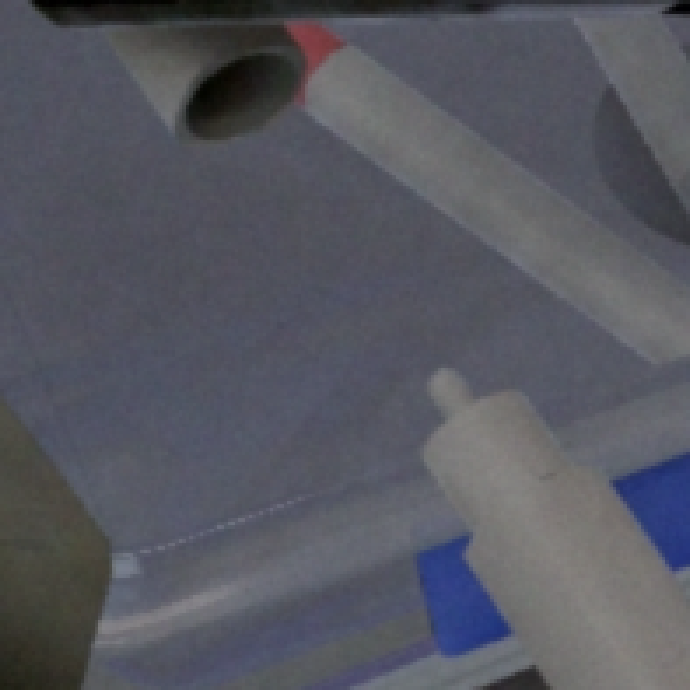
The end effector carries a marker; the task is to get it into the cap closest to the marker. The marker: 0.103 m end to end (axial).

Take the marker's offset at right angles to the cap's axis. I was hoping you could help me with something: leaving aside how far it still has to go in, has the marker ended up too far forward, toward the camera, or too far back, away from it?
back
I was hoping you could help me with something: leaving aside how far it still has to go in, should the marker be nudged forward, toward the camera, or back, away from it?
forward
